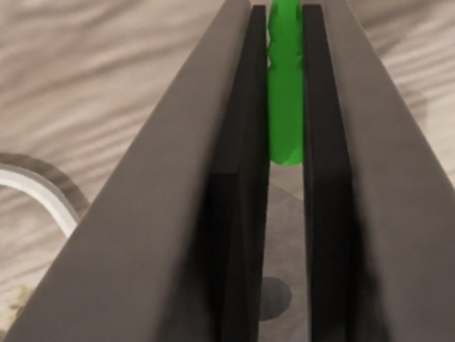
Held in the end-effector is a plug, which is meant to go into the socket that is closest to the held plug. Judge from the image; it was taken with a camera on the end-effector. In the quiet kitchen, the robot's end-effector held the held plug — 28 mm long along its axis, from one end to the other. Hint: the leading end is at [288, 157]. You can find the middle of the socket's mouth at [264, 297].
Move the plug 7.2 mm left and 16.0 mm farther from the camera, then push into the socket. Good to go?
No. That move goes the wrong way. Swing the plug's rear end 5.2° left and 8.2° closer to the camera, pivoting on its leading end. Move the plug 7.2 mm left and 16.0 mm closer to the camera. Then guide it straight in.
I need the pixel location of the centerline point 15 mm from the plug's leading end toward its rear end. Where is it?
[286, 75]
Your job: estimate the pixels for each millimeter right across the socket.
6.0
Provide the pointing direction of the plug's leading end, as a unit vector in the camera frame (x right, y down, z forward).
[0.00, 0.91, 0.41]
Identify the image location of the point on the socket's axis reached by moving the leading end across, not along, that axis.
[252, 224]
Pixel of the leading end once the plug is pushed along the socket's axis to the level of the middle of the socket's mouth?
[295, 226]
